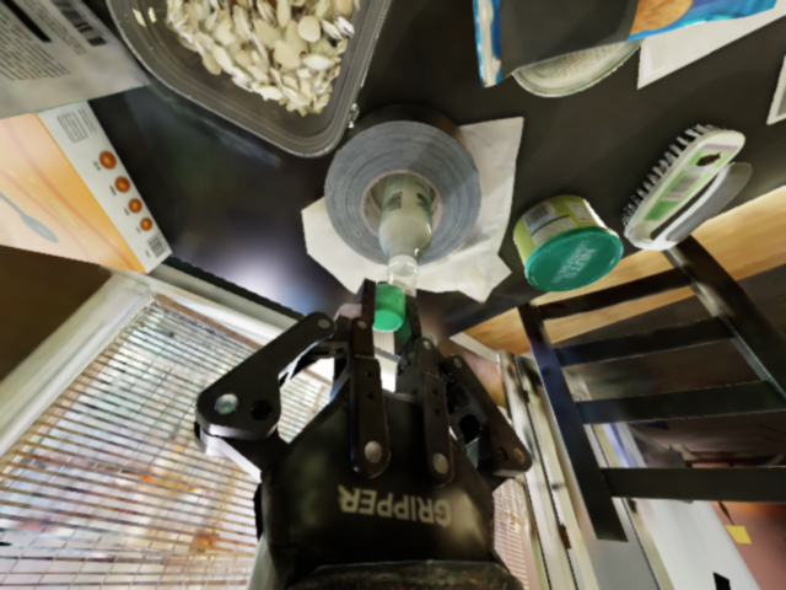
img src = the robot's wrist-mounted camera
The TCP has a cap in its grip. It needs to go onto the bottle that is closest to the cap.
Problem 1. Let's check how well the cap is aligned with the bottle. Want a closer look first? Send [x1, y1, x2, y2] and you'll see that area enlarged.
[320, 240, 450, 370]
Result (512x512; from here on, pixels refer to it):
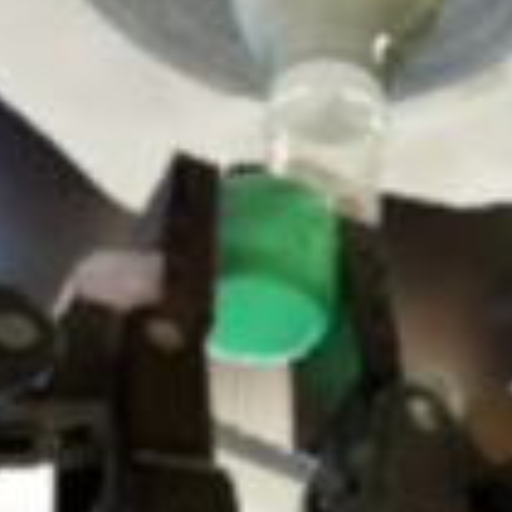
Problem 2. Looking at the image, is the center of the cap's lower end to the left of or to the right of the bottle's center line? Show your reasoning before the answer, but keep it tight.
Leading end at (262, 221), bottle at (319, 220)
Gap along the axis ≈ 4.5 mm
Pushed straight on, it lands at (264, 201)
Its miss has a component of 56.7 px to the left
Scale that way ≈ 5.74 px/mm
Offset = 56.7 / 5.74 = 9.9 mm
Answer: Left
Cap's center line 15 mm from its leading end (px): (254, 292)
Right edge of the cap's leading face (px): (336, 227)
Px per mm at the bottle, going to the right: 5.7
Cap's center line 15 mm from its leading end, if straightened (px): (254, 292)
